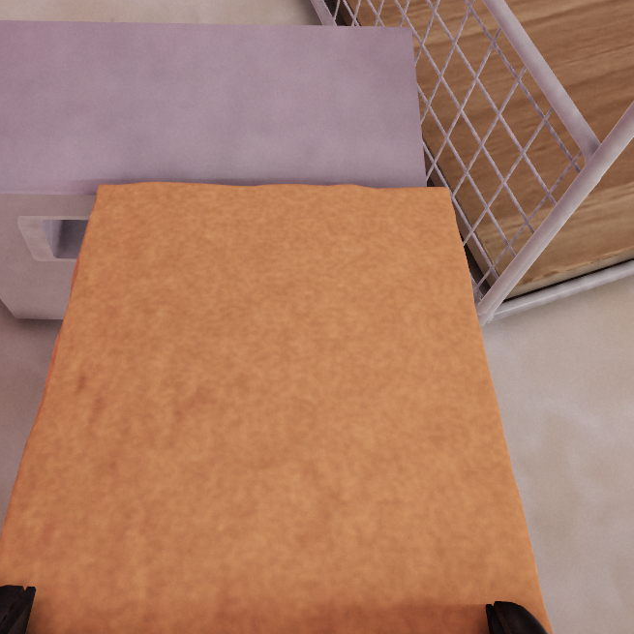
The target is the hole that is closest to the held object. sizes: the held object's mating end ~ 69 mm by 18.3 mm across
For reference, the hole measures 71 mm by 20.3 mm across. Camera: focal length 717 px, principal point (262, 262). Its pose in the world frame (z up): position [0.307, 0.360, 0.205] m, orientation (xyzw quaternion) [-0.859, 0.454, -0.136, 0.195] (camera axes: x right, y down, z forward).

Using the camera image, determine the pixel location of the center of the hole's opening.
(191, 242)

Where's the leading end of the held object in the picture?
(267, 215)

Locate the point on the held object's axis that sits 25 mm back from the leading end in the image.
(263, 313)

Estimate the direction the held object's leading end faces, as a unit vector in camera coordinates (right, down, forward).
[0.03, -0.73, 0.68]

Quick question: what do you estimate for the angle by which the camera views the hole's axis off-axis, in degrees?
61 degrees

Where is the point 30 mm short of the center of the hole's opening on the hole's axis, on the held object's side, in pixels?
(181, 360)

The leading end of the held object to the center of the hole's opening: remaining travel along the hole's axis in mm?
9.4 mm

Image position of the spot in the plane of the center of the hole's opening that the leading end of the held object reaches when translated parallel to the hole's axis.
(268, 176)

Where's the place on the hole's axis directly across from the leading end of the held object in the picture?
(188, 277)

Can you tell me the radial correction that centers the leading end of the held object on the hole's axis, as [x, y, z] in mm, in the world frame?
[-8.8, 14.1, -29.7]

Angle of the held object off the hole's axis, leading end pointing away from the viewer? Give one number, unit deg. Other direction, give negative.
15

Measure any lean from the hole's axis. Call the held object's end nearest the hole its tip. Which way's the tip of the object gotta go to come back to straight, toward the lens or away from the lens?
Toward

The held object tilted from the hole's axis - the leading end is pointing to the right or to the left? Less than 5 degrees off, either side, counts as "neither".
neither

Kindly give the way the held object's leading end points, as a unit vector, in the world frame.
[0.83, 0.49, -0.26]

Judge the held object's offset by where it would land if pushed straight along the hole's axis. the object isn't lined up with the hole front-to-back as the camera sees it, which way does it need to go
back, away from the camera

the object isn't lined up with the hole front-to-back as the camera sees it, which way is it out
forward, toward the camera

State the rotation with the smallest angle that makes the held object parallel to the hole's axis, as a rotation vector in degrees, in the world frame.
[8, -13, 1]
